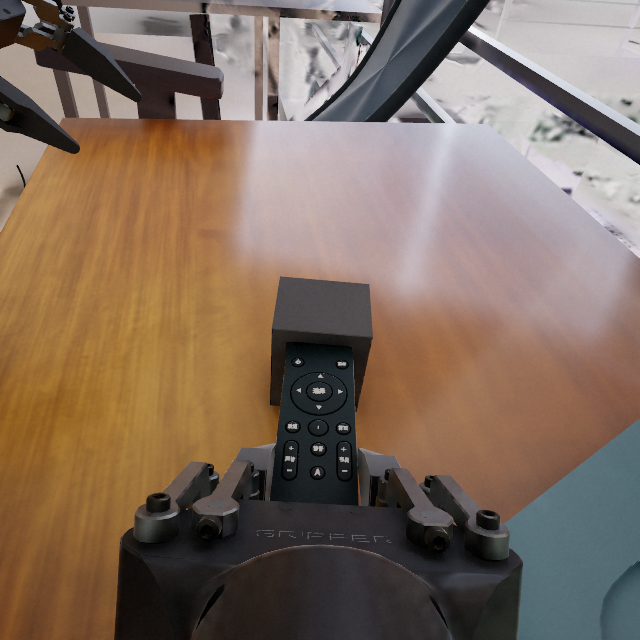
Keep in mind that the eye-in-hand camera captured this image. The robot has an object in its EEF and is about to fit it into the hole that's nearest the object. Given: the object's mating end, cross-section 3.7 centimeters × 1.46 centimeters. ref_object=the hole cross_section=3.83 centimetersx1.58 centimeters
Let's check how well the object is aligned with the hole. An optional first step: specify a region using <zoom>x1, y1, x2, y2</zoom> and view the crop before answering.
<zoom>230, 270, 480, 520</zoom>
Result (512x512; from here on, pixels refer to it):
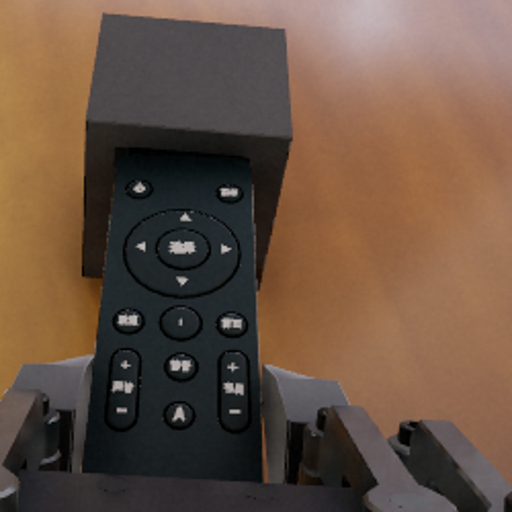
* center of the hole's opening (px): (181, 171)
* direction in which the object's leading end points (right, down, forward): [0.03, -0.64, 0.77]
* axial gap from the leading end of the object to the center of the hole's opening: 1.1 mm
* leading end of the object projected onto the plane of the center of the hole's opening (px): (183, 171)
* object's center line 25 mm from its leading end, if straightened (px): (180, 244)
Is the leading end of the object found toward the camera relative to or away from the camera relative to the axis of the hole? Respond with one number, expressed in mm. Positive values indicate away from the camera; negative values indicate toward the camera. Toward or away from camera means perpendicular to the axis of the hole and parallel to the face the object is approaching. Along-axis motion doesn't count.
0.2
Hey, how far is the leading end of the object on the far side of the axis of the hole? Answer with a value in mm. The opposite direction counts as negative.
0.2
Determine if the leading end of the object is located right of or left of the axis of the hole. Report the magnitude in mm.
right, 0.7 mm
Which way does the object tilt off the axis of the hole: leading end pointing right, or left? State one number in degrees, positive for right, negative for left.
-0.3
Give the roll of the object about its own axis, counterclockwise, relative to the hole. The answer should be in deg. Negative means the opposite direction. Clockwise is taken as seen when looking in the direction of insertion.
3.2
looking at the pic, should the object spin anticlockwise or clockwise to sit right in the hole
clockwise
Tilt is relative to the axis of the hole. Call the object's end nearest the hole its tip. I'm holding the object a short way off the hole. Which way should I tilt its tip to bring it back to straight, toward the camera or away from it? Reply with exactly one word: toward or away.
toward
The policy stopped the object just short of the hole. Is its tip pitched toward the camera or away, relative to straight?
Its tip is pitched away from the camera.
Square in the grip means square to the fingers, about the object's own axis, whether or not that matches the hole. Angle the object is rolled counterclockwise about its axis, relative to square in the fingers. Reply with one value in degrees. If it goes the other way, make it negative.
1.9
